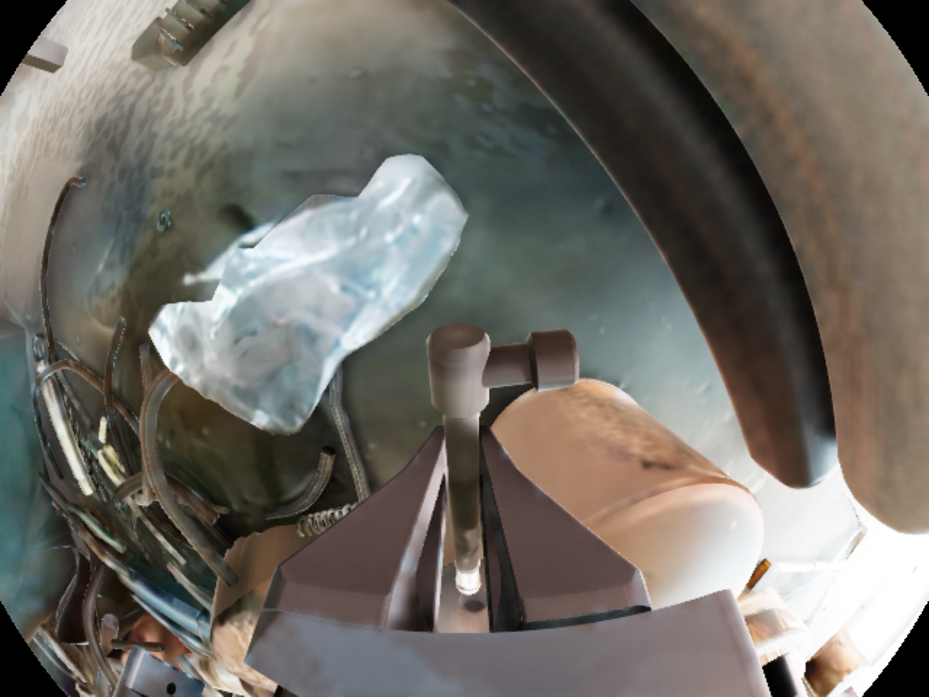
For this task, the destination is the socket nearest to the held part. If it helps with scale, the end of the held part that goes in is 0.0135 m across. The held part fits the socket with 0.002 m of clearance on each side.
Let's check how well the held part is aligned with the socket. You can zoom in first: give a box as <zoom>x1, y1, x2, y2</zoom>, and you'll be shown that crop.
<zoom>400, 510, 550, 660</zoom>
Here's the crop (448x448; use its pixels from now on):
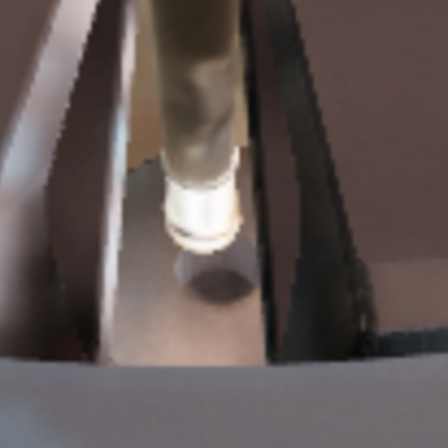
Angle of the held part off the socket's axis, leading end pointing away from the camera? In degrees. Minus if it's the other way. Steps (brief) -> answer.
If it were straight, the held part would be seen about 22° from end-on
It's seen about 22° from end-on
Its rear end leans 22 - 22 = 0°
=> 0
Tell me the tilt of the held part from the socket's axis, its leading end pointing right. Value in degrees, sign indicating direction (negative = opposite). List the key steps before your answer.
Leading end at (203, 223)
50 mm back along its center line: (197, 104)
If it were straight, that would be at (200, 102)
The difference has a component of 2.5 px left
At about 6.8 px/mm, that's 2.5 / 6.8 = 0.4 mm
Its rear end leans asin(0.4 / 50) = 0° that way
=> 0
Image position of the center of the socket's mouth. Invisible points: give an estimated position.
(219, 267)
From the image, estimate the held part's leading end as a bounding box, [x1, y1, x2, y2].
[167, 193, 239, 254]
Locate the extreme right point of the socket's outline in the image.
(263, 266)
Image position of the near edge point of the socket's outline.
(219, 305)
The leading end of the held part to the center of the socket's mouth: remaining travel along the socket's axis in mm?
Unclear at this size: about 15 to 40 mm. A closer look would settle it.
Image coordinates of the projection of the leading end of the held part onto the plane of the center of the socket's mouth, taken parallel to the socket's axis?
(204, 267)
